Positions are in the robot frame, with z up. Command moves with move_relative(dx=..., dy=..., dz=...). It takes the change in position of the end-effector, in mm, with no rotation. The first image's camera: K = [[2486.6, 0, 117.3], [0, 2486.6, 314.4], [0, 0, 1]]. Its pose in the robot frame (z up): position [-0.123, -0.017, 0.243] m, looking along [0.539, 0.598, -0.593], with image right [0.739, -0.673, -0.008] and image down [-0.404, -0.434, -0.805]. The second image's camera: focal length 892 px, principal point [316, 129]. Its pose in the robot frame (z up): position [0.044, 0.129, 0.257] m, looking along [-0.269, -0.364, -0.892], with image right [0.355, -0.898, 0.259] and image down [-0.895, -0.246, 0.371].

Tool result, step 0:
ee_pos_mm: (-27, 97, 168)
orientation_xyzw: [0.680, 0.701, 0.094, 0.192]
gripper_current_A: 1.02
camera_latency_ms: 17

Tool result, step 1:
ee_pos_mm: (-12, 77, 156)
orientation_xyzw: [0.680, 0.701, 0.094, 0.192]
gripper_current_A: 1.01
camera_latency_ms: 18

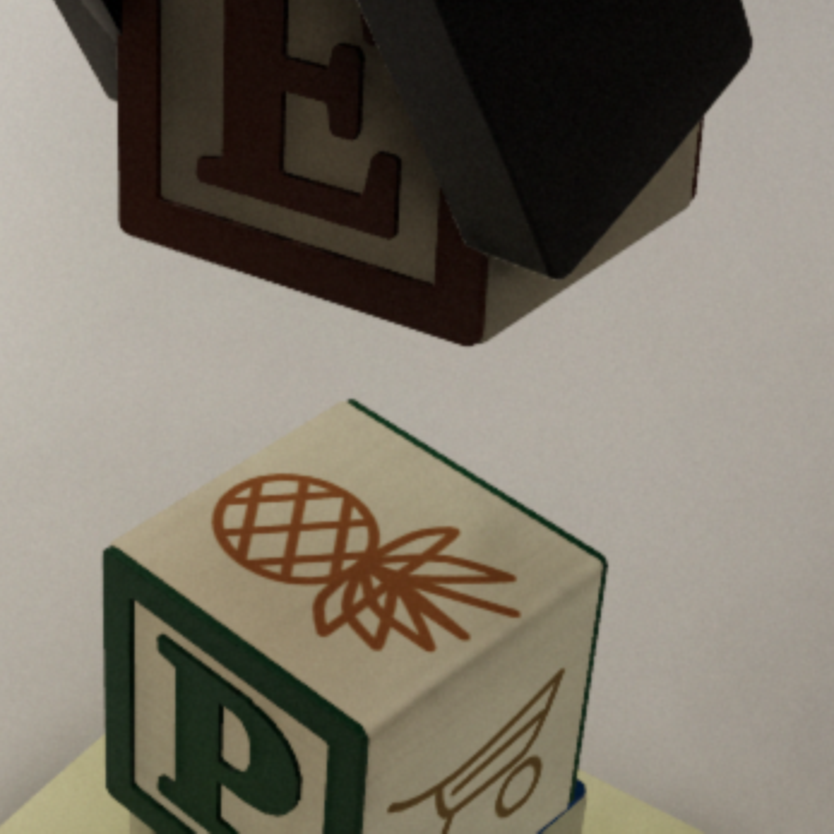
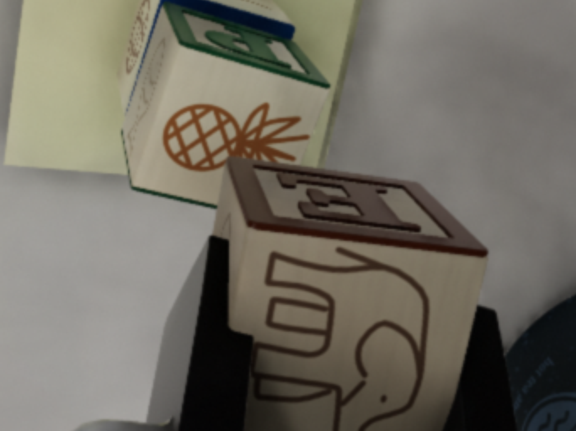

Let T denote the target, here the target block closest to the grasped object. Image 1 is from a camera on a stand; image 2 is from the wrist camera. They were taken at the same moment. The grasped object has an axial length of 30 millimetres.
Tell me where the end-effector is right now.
(-12, 77, 156)
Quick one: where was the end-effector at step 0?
(-27, 97, 168)
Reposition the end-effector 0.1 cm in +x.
move_relative(dx=1, dy=0, dz=0)
